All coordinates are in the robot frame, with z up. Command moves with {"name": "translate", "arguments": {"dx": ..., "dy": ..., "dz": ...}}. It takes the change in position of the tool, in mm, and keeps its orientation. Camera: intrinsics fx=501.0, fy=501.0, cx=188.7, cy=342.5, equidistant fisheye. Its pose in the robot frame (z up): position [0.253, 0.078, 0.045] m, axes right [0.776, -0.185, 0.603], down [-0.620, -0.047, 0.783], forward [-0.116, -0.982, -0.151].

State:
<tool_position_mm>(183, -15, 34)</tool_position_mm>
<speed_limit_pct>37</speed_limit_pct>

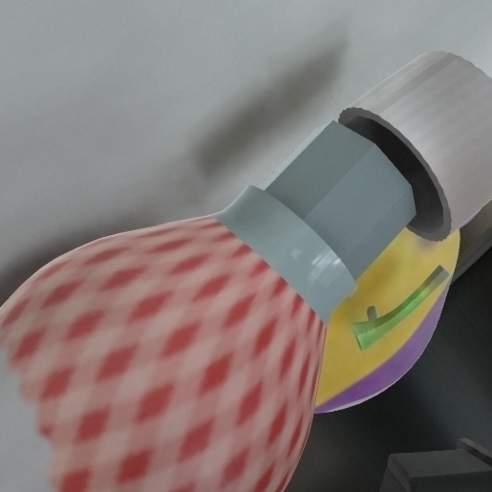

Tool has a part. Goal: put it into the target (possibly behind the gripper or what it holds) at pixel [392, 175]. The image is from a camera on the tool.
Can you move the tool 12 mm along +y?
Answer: {"name": "translate", "arguments": {"dx": 0, "dy": 12, "dz": 0}}
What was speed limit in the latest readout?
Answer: 37%
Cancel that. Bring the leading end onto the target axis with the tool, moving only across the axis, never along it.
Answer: {"name": "translate", "arguments": {"dx": 0, "dy": 2, "dz": 4}}
